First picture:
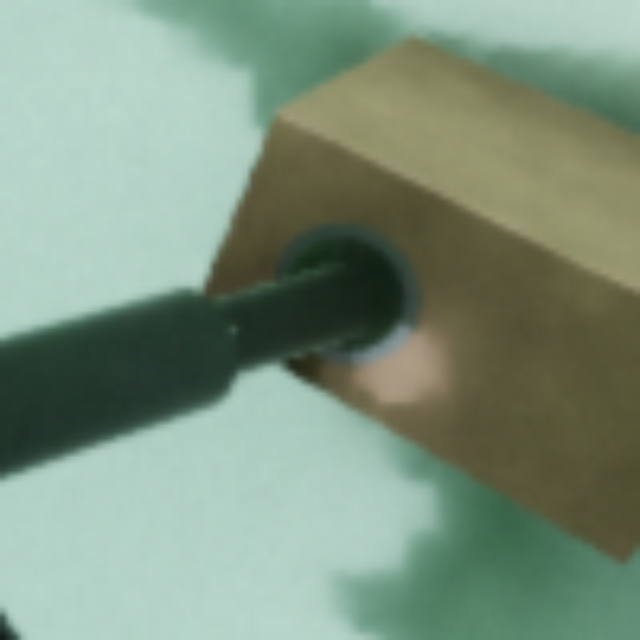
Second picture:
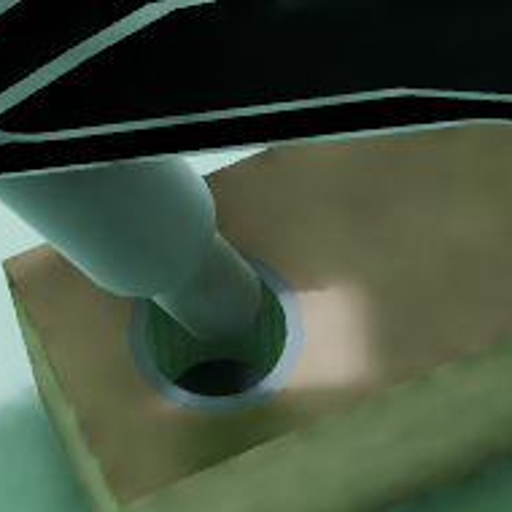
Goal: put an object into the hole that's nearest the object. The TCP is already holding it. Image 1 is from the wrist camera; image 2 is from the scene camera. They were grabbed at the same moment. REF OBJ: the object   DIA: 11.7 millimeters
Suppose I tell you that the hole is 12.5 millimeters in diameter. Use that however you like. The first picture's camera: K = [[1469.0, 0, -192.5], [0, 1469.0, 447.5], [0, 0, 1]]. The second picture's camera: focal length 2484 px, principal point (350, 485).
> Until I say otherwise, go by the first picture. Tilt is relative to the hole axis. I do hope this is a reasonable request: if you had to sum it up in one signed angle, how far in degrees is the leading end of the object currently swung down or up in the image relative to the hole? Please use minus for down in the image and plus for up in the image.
-3°
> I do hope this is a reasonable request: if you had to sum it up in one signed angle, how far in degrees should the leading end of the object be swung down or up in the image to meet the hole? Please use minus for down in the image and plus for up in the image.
+3°
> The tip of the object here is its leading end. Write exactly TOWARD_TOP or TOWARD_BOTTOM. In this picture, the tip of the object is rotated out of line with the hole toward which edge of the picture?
TOWARD_BOTTOM
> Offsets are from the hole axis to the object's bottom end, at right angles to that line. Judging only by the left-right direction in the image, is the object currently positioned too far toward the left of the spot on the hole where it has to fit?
No
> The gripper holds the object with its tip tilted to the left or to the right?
The tip is tilted to the right.
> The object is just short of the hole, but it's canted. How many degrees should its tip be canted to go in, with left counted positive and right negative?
+15°
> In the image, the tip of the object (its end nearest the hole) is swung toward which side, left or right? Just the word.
right
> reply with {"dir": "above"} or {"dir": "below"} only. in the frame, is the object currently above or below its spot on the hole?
{"dir": "above"}
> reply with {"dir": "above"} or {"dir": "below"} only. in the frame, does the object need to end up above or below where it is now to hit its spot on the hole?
{"dir": "below"}
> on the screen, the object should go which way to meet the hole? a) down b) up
a
